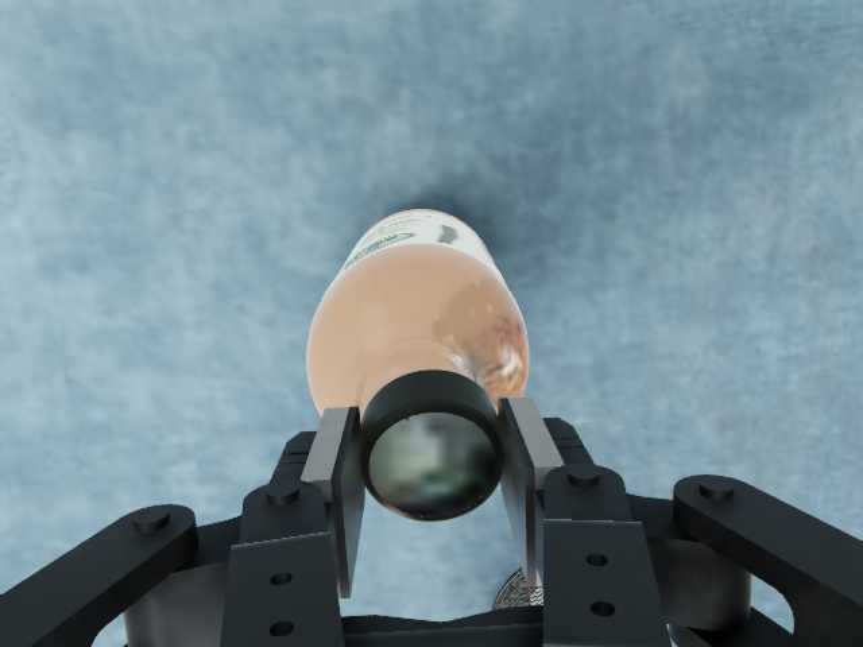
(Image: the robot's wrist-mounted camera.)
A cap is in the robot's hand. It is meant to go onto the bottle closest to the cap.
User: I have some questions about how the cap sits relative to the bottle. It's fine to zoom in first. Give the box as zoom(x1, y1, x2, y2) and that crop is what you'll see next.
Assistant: zoom(290, 310, 550, 570)
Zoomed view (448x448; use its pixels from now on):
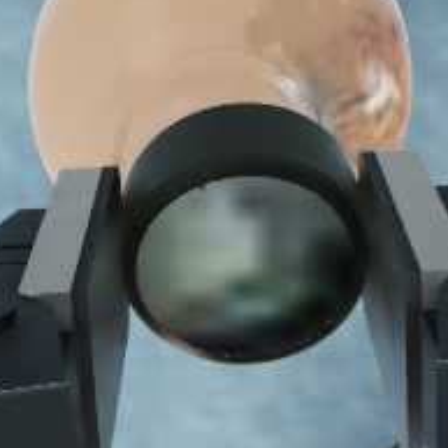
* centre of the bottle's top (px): (218, 184)
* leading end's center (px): (241, 201)
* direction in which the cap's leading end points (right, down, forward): [-0.01, -0.42, 0.91]
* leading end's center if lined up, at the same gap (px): (217, 206)
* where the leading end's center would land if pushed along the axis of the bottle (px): (241, 179)

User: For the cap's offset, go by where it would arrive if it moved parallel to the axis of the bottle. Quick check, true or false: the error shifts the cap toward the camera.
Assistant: True

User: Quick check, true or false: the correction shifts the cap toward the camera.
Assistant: False

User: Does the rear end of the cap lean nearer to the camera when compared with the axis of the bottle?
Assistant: no

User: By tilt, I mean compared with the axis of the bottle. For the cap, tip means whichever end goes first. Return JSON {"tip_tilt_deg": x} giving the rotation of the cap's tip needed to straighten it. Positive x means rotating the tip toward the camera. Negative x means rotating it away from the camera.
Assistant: {"tip_tilt_deg": -12}

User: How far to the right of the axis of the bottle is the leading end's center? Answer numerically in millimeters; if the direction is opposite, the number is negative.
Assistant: 3.1
